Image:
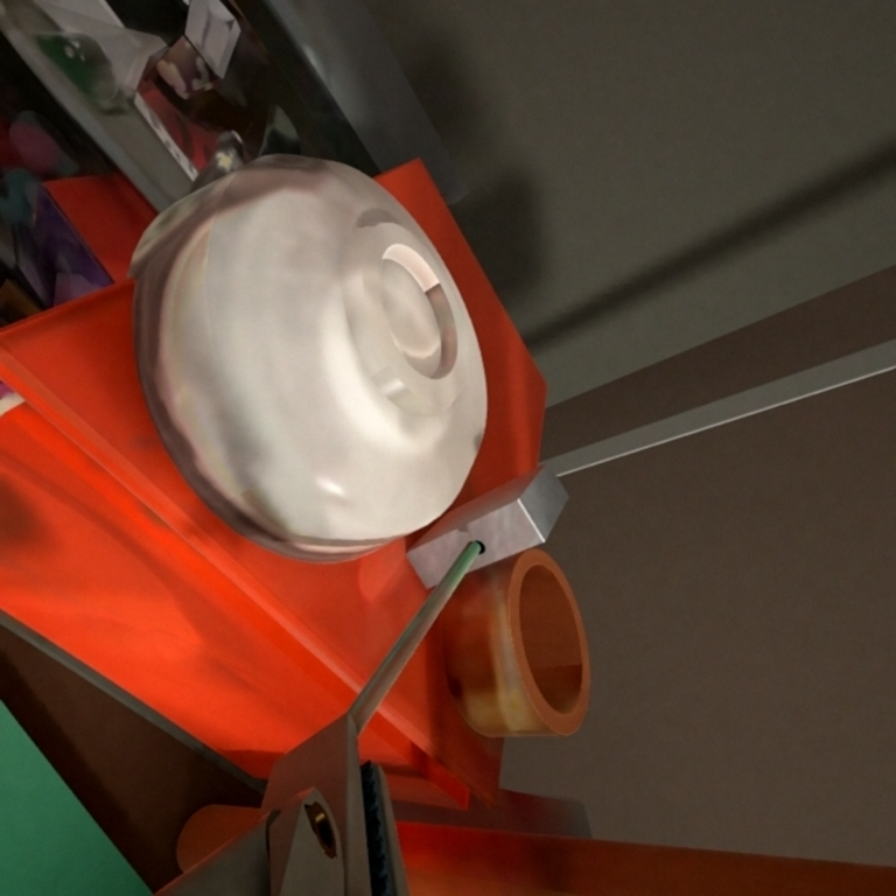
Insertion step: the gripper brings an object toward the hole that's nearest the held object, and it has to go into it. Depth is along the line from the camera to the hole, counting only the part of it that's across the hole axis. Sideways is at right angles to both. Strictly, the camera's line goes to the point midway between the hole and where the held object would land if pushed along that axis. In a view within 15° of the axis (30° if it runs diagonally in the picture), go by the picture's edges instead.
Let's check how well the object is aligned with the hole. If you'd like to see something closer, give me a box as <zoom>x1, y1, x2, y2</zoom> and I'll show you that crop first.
<zoom>410, 510, 530, 630</zoom>
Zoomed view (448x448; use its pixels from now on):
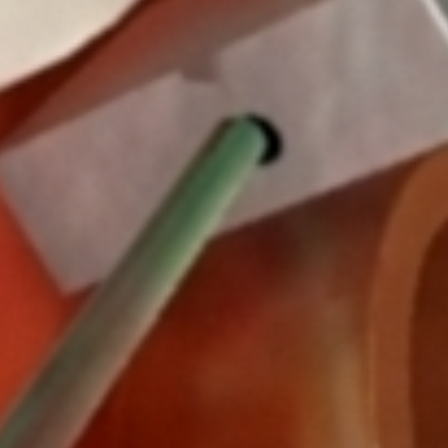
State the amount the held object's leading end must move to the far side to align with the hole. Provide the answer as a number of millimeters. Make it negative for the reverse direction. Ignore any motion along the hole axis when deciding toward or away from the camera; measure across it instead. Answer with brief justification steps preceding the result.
Leading end at [238, 137], hole at [256, 140]
Gap along the axis ≈ 7.2 mm
Pushed straight in, it lands at [260, 111]
Its miss has a component of 24.8 px to the near side
Scale that way ≈ 6.2 px/mm
Offset = 24.8 / 6.2 = 4.0 mm
So: 4.0
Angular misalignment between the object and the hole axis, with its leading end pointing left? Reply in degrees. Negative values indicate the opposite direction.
3
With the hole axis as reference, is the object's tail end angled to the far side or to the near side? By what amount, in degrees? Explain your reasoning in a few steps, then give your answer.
Leading end at [238, 137]
50 mm back along its center line: [62, 396]
If it were straight, that would be at [46, 372]
The difference has a component of 7.6 px to the far side
At about 7.1 px/mm, that's 7.6 / 7.1 = 1.1 mm
Its tail end leans asin(1.1 / 50) = 1° that way, so its leading end points to the near side
So: 1° to the far side
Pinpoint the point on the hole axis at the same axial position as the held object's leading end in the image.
[234, 167]
